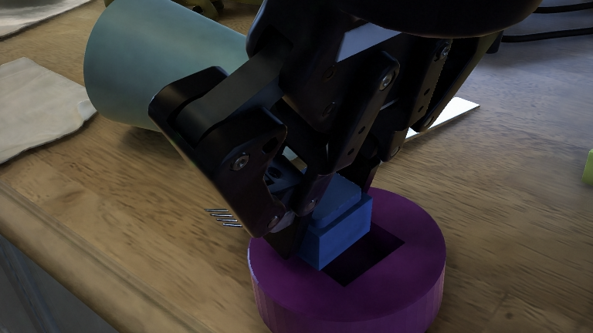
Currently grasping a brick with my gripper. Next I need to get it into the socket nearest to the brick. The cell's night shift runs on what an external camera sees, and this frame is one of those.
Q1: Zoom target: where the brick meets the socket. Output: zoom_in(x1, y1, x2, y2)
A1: zoom_in(200, 23, 510, 333)
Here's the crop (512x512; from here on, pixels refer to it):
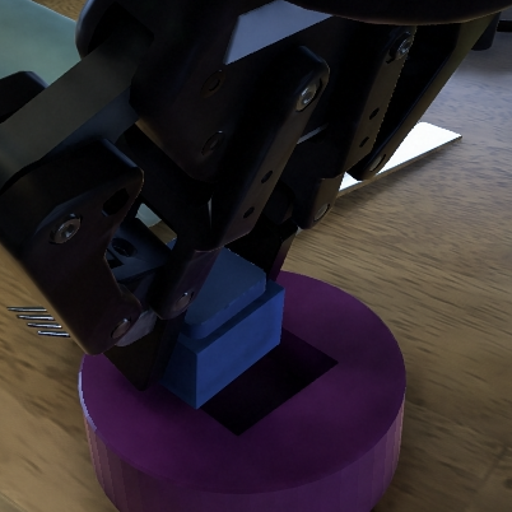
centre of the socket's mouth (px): (239, 363)
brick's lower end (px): (193, 343)
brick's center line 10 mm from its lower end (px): (193, 315)
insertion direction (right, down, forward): [0.09, 0.82, 0.57]
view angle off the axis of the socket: 47.2°
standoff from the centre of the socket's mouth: 4.4 mm
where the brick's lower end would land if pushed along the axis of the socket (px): (194, 356)
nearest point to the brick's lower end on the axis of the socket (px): (238, 350)
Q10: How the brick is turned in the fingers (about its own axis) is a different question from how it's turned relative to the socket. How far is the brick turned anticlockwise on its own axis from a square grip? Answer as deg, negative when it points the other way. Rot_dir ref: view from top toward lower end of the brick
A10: 2.1
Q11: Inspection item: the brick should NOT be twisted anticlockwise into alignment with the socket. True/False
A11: True
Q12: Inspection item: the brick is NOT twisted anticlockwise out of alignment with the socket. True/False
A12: False
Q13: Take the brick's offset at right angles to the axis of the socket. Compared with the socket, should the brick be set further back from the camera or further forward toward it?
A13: Further forward
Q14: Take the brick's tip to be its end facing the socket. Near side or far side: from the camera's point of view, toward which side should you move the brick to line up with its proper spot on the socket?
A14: Near side
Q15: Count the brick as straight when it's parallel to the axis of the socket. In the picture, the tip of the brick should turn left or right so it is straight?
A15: right
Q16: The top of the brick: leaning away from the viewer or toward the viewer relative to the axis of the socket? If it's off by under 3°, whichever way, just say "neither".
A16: toward
